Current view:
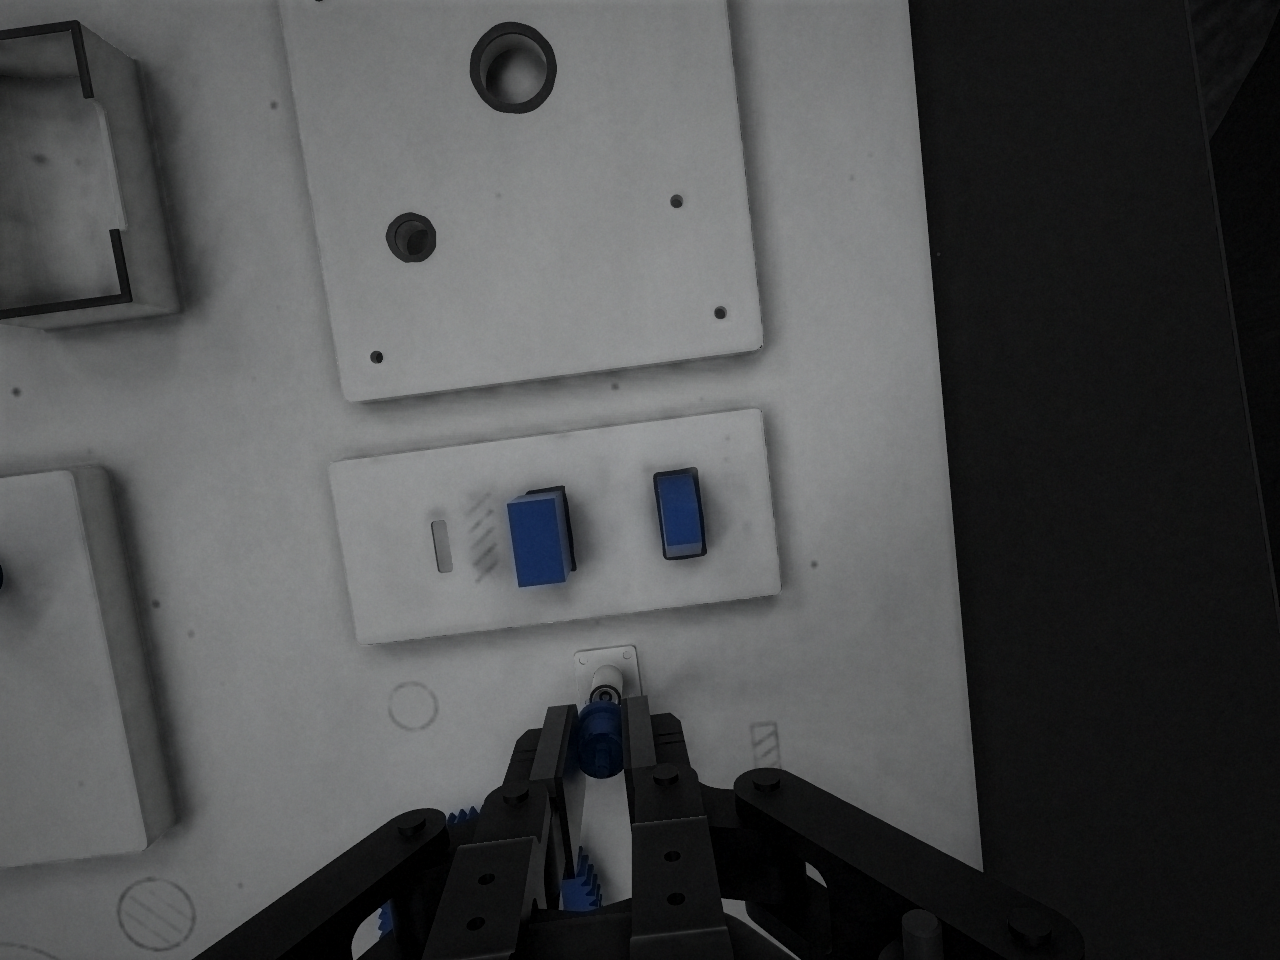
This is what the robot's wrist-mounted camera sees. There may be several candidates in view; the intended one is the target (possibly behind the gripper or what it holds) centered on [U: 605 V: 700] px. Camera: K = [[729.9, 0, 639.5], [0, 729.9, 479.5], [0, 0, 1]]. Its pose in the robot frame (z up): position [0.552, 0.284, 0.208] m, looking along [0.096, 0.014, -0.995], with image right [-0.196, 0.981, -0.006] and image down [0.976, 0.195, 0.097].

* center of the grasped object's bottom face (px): [602, 724]
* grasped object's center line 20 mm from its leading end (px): [601, 768]
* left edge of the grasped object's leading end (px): [576, 721]
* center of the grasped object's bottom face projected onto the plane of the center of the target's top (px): [603, 717]
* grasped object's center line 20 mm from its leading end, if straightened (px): [597, 761]

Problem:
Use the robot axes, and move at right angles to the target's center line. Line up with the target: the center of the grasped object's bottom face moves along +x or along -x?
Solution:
-x

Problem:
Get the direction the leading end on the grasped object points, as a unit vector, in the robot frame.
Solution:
[-0.08, -0.06, -1.00]

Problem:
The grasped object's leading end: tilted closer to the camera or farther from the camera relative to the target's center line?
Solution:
closer

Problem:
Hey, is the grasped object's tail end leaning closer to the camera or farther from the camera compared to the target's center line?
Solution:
farther

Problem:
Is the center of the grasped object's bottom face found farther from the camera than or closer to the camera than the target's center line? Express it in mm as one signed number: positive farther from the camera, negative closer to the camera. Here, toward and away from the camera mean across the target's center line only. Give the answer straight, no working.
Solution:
4.5

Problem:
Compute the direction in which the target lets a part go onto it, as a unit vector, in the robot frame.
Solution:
[0.00, 0.00, -1.00]

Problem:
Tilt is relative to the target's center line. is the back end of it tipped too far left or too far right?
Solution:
right

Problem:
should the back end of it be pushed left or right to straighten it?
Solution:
left

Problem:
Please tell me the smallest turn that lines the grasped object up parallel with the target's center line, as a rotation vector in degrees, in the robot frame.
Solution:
[4, -4, 0]
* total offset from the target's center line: 4.5 mm
